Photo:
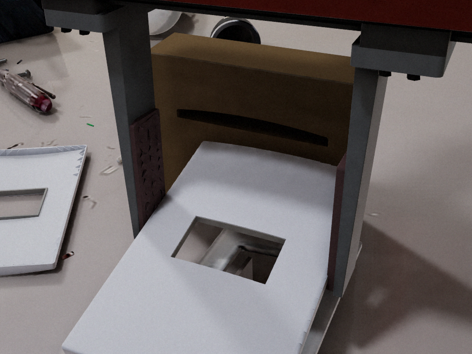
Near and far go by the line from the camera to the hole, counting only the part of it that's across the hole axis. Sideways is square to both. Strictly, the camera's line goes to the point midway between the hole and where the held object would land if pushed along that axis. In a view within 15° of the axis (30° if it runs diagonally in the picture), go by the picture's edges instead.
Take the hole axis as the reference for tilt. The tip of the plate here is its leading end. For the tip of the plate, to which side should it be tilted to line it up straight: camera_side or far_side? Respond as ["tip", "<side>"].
["tip", "far_side"]
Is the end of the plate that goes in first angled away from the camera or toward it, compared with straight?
toward
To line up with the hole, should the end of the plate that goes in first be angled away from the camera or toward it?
away
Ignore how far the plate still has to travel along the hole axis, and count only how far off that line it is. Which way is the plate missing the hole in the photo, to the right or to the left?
It's missing it to the right.
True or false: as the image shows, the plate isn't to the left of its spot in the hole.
True
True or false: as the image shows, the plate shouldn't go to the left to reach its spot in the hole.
False
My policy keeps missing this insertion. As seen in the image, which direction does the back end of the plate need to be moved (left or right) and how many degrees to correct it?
Left, 6.0 degrees
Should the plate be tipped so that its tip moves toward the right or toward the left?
Its tip should move toward the right.
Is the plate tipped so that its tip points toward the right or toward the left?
Its tip points toward the left.
